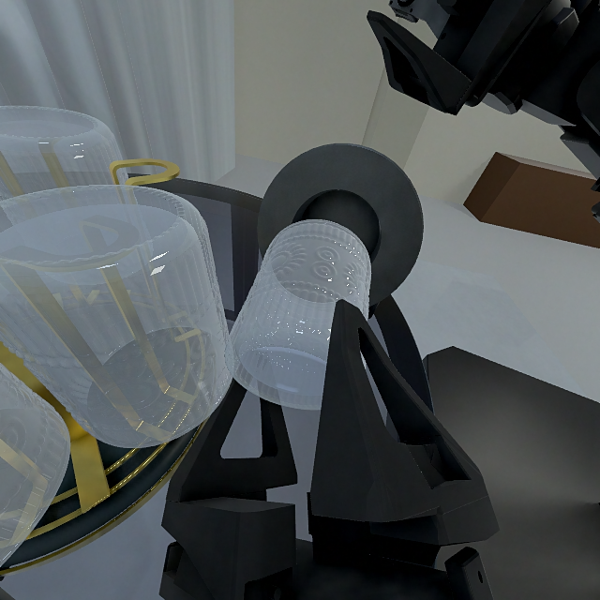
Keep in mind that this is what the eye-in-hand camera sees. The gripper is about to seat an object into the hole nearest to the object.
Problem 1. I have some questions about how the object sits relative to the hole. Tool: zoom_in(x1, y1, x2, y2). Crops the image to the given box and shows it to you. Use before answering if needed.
zoom_in(190, 180, 470, 460)
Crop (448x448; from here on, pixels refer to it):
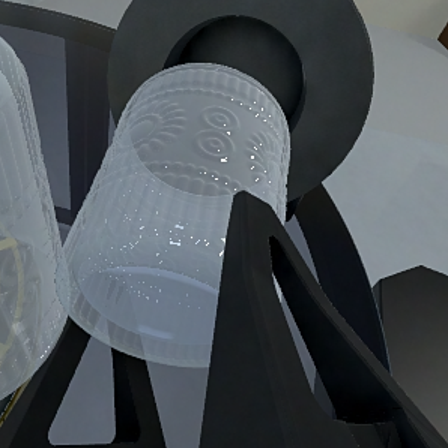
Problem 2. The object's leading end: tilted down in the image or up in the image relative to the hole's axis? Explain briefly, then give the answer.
Leading end at (203, 139)
50 mm back along its center line: (185, 214)
If it were straight, that would be at (179, 177)
The difference has a component of 39.5 px down in the image
At about 2.4 px/mm, that's 39.5 / 2.4 = 16.5 mm
Its rear end leans asin(16.5 / 50) = 19° that way, so its leading end points up in the image
=> up
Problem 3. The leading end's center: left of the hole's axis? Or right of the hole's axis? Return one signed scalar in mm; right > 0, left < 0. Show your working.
Leading end at (203, 139), hole at (229, 94)
Gap along the axis ≈ 46.4 mm
Pushed straight in, it lands at (218, 117)
Its miss has a component of 10.1 px left
Scale that way ≈ 1.74 px/mm
Offset = 10.1 / 1.74 = 5.8 mm
=> -5.8
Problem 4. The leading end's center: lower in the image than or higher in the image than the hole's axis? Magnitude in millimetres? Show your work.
Leading end at (203, 139), hole at (229, 94)
Gap along the axis ≈ 46.4 mm
Pushed straight in, it lands at (218, 117)
Its miss has a component of 23.8 px down in the image
Scale that way ≈ 1.74 px/mm
Offset = 23.8 / 1.74 = 13.7 mm
=> 13.7 mm lower
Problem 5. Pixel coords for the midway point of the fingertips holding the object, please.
(169, 242)
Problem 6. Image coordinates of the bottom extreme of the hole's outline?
(225, 163)
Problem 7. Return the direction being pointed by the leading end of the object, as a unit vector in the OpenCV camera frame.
[0.19, -0.68, 0.71]
